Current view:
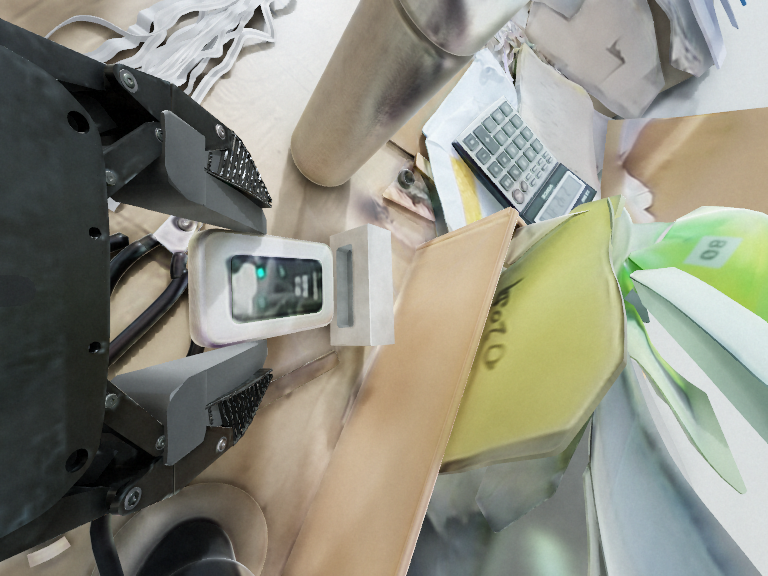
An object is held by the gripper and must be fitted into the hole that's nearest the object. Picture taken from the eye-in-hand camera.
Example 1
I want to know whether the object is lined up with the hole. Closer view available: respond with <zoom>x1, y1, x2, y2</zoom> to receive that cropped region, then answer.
<zoom>80, 160, 360, 440</zoom>
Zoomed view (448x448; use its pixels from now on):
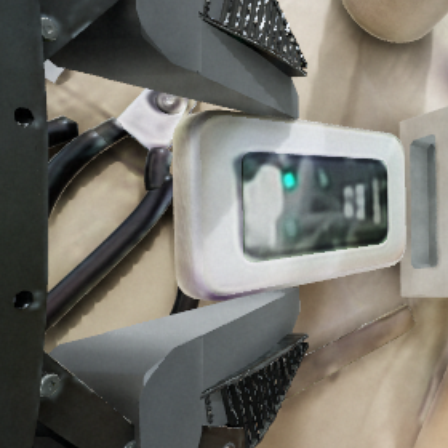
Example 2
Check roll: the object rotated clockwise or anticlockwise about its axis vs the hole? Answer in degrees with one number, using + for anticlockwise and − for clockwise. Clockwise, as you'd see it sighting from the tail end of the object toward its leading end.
-6
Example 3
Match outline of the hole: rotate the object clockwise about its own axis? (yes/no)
No
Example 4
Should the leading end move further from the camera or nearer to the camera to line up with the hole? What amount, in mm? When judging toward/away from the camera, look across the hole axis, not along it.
Nearer, 7.7 mm
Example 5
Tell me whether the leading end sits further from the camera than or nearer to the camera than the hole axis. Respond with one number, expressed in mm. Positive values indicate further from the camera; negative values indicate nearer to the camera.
7.7
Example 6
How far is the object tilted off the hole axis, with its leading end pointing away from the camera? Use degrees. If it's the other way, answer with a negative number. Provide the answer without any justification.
9
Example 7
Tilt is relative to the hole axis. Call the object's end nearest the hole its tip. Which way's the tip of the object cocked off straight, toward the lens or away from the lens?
Away
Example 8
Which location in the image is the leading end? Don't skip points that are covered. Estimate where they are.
(396, 199)
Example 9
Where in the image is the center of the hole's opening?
(423, 201)
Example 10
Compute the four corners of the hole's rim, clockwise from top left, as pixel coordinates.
(409, 140), (435, 133), (438, 268), (411, 269)
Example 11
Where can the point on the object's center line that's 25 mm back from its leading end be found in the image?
(356, 200)
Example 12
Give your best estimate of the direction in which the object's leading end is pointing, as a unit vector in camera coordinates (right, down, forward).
[0.53, -0.03, 0.85]
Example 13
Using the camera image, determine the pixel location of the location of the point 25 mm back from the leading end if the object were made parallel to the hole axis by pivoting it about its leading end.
(351, 194)
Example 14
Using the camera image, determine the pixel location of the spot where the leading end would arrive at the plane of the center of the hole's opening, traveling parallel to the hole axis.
(412, 201)
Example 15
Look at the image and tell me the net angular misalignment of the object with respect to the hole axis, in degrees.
10 degrees
